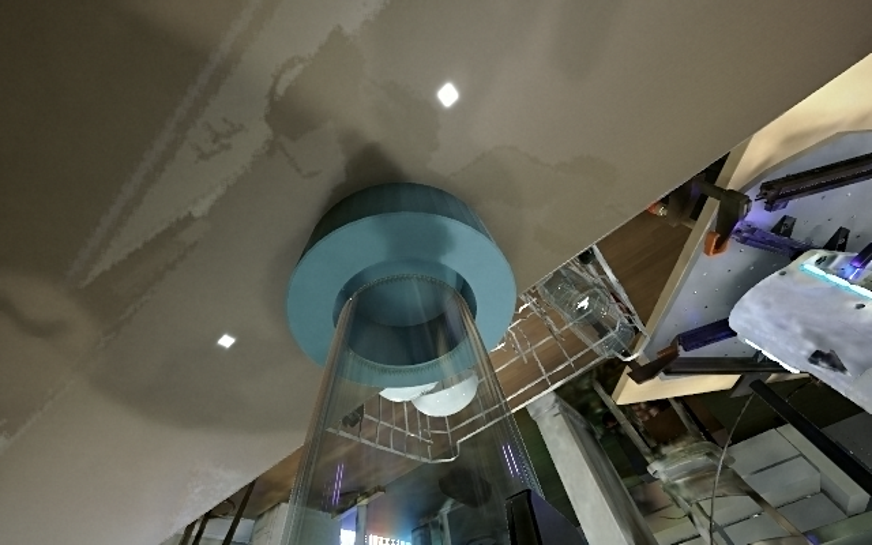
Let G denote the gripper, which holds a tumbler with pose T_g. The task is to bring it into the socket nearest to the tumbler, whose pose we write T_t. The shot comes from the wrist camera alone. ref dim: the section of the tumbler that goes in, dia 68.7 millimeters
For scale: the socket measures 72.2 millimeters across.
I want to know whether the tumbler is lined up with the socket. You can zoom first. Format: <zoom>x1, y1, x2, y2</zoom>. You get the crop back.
<zoom>220, 75, 690, 545</zoom>
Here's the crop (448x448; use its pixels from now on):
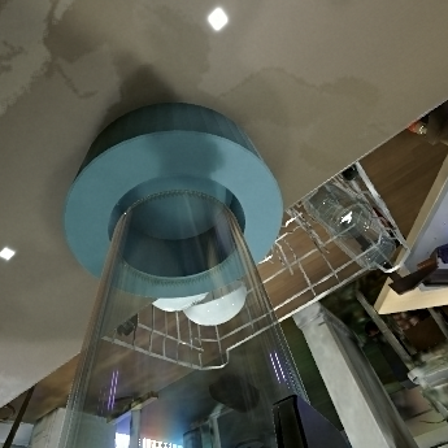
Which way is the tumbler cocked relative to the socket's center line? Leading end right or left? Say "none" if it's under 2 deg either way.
none
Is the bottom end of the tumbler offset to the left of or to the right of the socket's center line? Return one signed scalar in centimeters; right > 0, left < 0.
-0.1
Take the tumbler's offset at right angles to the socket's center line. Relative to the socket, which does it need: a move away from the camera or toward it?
toward
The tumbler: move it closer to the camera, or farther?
Closer
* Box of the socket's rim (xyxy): [108, 173, 244, 277]
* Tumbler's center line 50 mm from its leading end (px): x=184, y=331
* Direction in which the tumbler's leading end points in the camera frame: [-0.13, -0.55, 0.83]
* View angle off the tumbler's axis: 44 deg
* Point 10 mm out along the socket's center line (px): x=179, y=245
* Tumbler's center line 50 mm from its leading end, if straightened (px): x=184, y=332
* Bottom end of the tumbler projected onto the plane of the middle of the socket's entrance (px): x=177, y=236
